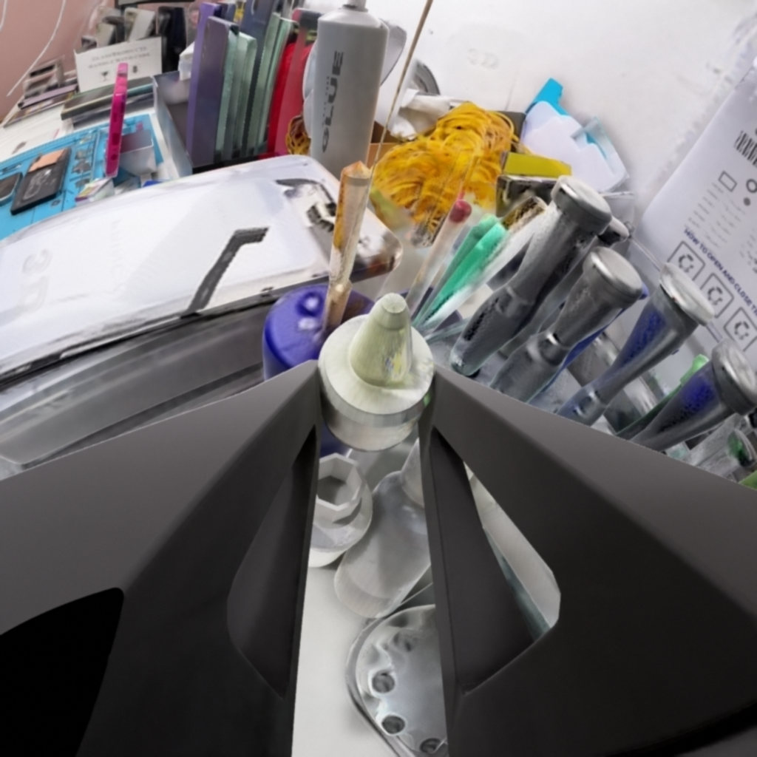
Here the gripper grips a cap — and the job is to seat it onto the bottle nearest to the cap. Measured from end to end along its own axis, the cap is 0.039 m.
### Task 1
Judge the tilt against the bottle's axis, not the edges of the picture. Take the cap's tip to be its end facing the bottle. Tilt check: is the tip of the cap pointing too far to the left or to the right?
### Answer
right
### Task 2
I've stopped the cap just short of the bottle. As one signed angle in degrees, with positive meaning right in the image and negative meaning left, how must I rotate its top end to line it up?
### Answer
4.4°
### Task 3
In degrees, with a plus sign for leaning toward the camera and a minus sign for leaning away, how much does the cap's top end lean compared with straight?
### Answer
+8.4°
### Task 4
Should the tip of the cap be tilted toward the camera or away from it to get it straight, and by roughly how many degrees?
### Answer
Toward the camera, 8.4°
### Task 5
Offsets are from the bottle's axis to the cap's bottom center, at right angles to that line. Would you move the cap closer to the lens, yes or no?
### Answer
Yes
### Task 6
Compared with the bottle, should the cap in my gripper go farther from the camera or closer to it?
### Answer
It should go closer to the camera.
